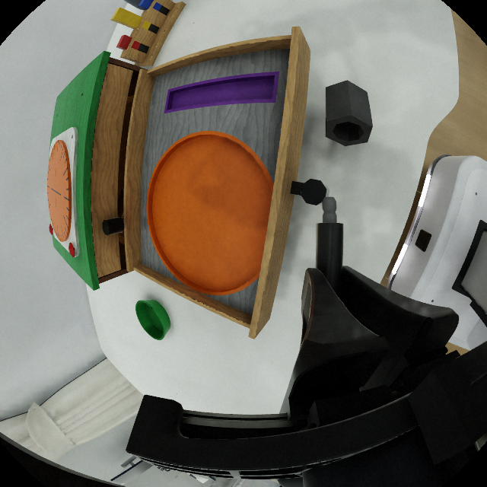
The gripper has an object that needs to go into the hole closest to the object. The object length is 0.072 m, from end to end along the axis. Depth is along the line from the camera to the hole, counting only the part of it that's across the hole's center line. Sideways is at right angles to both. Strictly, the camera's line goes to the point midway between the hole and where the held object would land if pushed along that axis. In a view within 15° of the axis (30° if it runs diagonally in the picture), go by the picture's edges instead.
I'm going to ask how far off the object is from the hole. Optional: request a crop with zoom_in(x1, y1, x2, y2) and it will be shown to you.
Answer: zoom_in(240, 90, 470, 320)
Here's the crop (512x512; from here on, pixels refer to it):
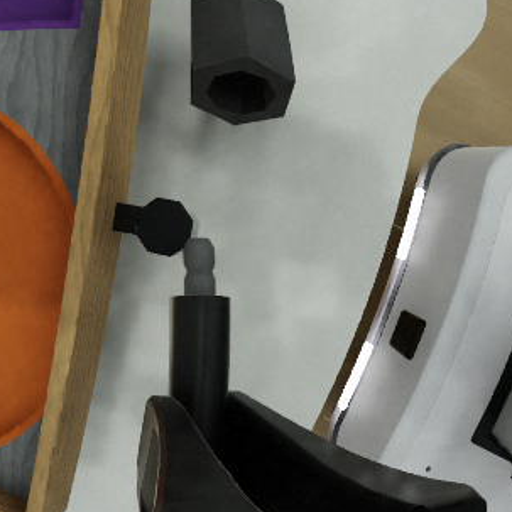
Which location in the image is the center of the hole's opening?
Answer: (241, 93)
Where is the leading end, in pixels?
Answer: (198, 239)
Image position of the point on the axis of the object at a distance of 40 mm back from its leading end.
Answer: (197, 403)
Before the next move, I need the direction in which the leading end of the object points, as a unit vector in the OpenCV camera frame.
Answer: [0.00, -1.00, -0.05]
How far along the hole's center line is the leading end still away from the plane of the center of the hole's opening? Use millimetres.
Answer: 43 mm
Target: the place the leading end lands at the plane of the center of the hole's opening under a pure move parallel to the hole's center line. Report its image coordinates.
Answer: (204, 100)
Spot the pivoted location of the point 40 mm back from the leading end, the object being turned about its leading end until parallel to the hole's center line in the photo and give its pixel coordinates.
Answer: (179, 404)
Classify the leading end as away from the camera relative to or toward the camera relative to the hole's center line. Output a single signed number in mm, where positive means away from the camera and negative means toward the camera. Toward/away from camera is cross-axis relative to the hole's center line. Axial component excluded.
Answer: 4
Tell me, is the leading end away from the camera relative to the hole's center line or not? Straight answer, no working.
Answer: yes
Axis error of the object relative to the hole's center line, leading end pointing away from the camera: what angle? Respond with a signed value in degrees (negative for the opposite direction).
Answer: -13
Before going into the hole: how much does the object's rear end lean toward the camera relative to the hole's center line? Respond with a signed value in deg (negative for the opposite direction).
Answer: -13
